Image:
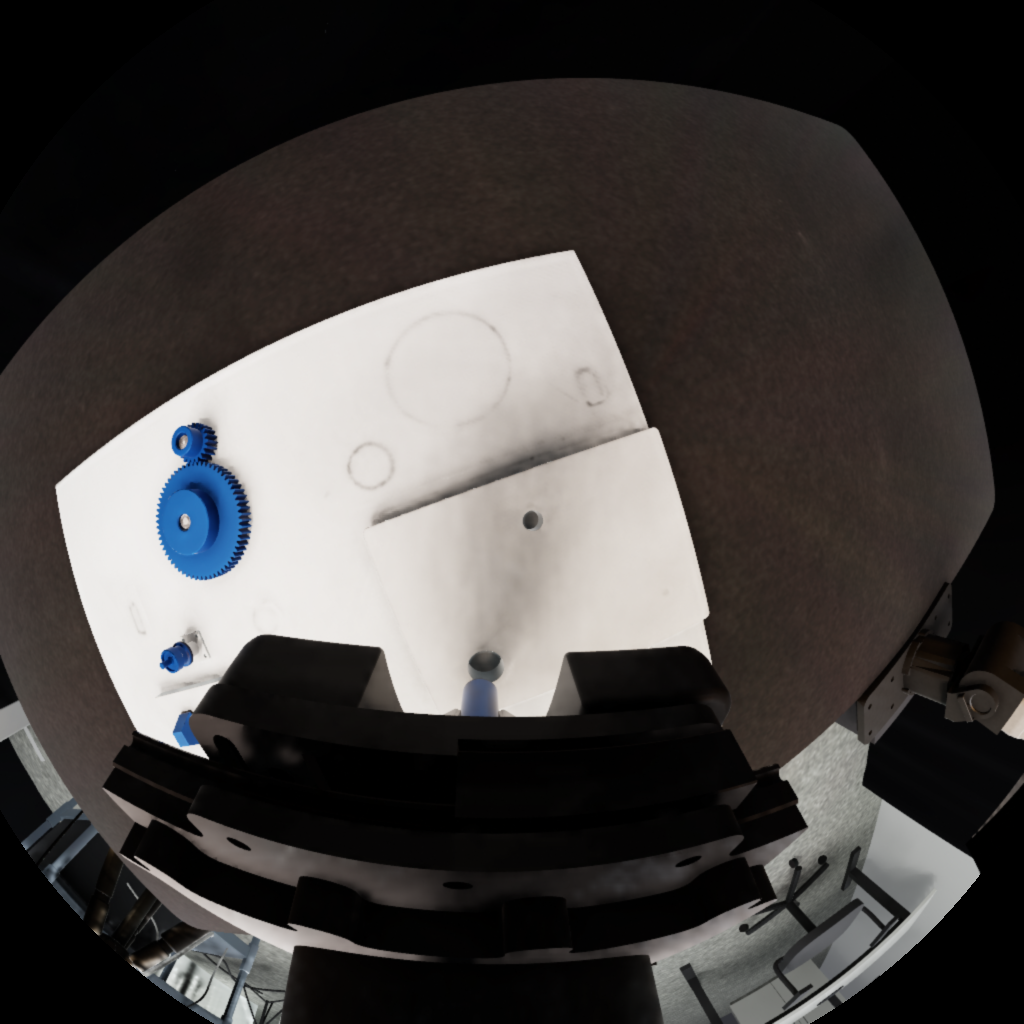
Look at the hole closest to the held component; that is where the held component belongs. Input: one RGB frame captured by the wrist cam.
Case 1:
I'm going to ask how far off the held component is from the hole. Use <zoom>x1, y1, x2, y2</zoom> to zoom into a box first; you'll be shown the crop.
<zoom>430, 620, 530, 720</zoom>
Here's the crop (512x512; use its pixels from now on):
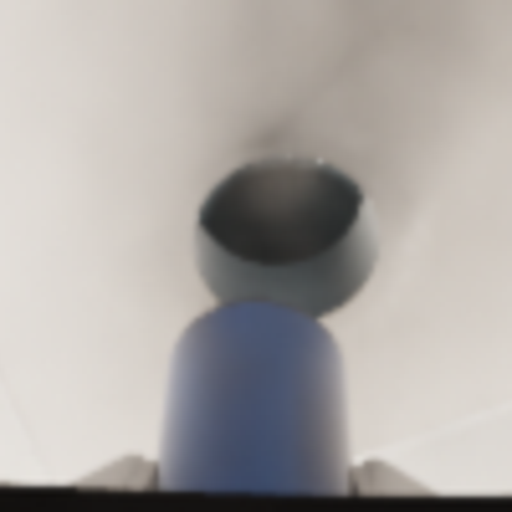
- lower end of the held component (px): (257, 376)
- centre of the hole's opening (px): (286, 242)
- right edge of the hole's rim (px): (378, 230)
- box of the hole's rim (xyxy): [194, 157, 379, 324]
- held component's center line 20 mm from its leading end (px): (254, 480)
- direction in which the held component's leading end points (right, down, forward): [-0.06, 0.00, 1.00]
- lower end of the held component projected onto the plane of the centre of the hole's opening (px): (250, 319)

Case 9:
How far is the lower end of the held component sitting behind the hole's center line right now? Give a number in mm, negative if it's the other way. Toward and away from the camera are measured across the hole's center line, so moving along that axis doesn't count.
7.6

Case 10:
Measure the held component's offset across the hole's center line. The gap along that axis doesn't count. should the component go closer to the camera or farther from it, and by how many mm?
closer to the camera, 7.6 mm

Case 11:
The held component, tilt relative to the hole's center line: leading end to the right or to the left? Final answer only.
right
